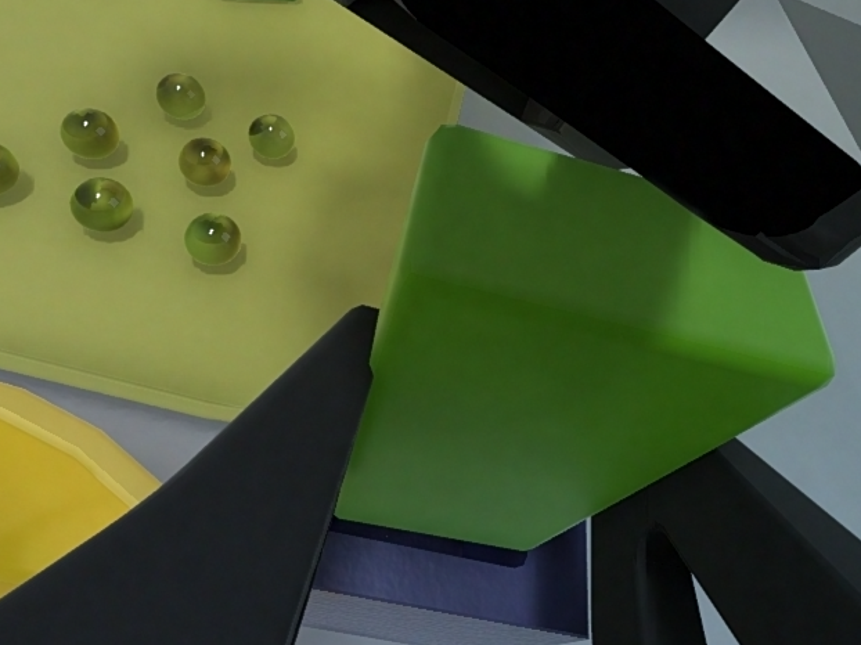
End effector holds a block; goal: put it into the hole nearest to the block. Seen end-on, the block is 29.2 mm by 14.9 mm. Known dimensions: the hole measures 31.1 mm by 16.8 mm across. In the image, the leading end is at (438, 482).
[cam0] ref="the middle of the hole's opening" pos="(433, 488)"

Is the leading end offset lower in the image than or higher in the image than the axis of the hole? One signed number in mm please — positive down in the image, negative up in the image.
0.0
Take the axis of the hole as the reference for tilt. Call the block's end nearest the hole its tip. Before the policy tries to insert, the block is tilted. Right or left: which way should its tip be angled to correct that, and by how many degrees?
Left, 3 degrees
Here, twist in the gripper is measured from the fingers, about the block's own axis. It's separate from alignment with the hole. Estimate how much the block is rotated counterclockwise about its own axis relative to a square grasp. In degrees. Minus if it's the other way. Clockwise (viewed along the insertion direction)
1
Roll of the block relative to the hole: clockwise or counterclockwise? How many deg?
1° counterclockwise
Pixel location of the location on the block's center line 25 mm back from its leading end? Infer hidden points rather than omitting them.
(487, 418)
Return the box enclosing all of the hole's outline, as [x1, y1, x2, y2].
[314, 411, 531, 570]
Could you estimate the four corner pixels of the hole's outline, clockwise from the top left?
(345, 411), (531, 456), (526, 570), (314, 527)
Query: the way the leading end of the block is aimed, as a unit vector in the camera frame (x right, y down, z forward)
[-0.26, 0.59, 0.76]
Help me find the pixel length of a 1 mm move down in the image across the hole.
7.0
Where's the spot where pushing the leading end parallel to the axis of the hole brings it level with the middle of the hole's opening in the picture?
(431, 488)
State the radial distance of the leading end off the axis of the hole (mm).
0.2
